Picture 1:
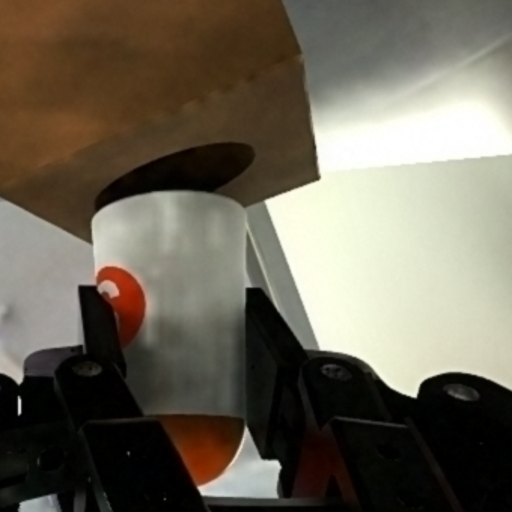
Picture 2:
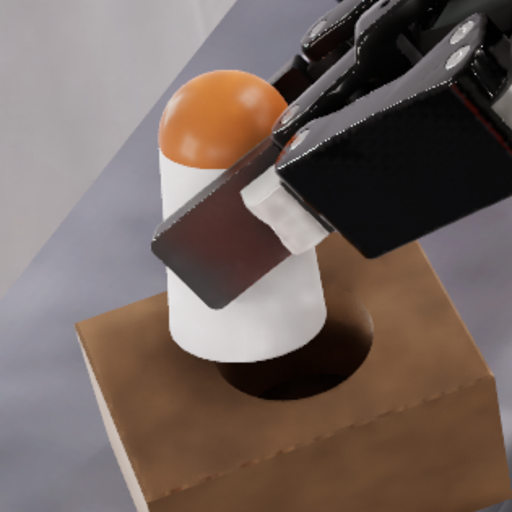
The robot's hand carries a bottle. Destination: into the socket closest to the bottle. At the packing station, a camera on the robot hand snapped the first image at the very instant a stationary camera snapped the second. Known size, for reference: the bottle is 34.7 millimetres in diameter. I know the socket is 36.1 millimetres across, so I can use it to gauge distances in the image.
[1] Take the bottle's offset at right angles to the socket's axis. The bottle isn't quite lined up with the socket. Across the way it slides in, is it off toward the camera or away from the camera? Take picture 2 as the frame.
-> away

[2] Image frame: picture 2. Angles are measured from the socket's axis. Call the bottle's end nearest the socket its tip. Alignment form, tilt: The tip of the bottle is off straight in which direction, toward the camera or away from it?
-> The tip is off straight by 15° toward the camera.

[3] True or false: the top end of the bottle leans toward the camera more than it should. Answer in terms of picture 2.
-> False

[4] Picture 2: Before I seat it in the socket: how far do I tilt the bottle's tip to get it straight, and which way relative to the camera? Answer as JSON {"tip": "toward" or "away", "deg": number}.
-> {"tip": "away", "deg": 15}

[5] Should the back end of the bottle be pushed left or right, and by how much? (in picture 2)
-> Left, 6°

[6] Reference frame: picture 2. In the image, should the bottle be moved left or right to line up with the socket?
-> Right

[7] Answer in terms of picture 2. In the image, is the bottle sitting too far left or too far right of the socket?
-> Left

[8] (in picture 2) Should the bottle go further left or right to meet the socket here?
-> right
